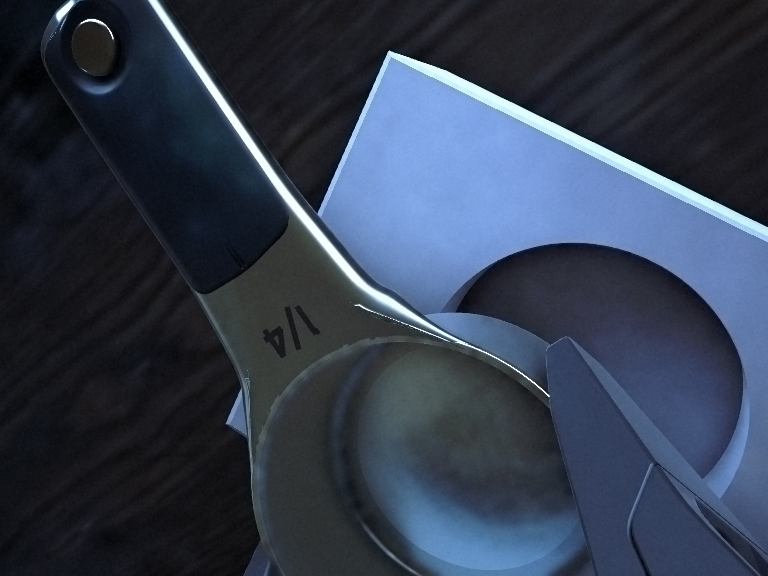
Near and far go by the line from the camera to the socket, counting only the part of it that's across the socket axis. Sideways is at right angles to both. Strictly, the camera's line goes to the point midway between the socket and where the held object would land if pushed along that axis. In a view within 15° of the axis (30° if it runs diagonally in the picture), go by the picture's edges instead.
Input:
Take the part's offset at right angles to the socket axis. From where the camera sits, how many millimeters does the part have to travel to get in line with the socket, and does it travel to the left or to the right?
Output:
11 mm, to the right

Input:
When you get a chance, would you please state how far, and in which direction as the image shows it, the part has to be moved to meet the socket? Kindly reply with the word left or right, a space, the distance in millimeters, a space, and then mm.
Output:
right 11 mm

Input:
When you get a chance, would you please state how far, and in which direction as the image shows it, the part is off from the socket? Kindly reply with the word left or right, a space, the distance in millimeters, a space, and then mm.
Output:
left 11 mm

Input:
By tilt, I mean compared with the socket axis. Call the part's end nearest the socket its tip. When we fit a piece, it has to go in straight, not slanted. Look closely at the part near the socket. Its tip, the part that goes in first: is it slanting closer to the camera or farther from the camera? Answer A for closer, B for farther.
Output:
A

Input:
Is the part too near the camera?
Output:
No
